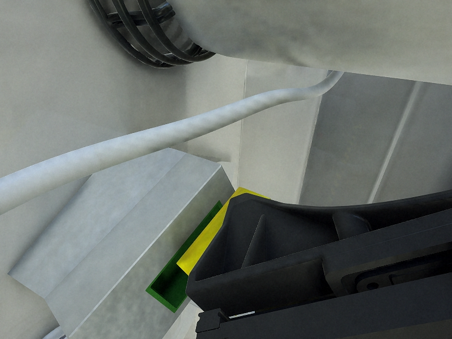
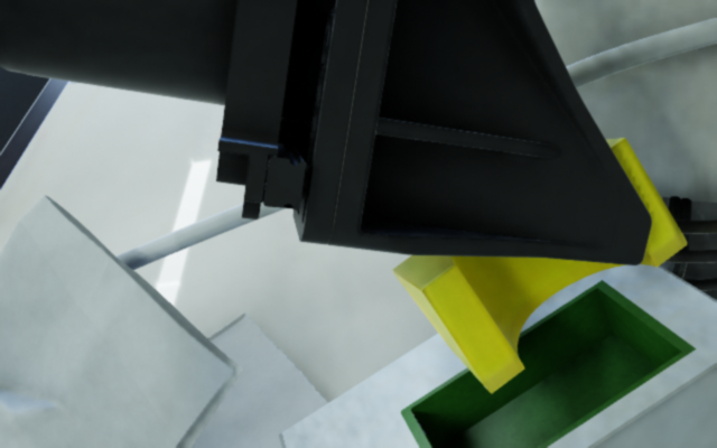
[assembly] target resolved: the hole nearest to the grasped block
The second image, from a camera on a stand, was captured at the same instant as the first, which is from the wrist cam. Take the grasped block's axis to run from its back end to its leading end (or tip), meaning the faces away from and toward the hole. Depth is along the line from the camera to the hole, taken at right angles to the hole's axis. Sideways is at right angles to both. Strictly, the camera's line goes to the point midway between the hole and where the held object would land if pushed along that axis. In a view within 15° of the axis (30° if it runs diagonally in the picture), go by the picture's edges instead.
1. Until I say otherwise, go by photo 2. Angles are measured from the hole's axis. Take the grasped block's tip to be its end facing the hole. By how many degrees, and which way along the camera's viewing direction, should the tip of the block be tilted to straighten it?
13° away from the camera
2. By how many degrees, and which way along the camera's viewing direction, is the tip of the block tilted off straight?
13° toward the camera
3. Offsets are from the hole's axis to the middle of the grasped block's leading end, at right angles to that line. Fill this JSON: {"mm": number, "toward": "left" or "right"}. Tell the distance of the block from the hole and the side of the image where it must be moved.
{"mm": 14.5, "toward": "left"}
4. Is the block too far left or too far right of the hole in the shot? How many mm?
Right, 14.5 mm
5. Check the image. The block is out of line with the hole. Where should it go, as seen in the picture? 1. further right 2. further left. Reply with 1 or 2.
2
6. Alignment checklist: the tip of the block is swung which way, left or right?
right
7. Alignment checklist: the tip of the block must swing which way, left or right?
left
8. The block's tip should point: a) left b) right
a
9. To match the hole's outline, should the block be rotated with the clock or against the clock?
with
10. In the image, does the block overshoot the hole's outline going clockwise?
No.
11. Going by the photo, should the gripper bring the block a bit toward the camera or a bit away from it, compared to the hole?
A bit toward the camera, 11.6 mm.
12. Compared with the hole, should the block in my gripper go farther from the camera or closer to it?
It should go closer to the camera.
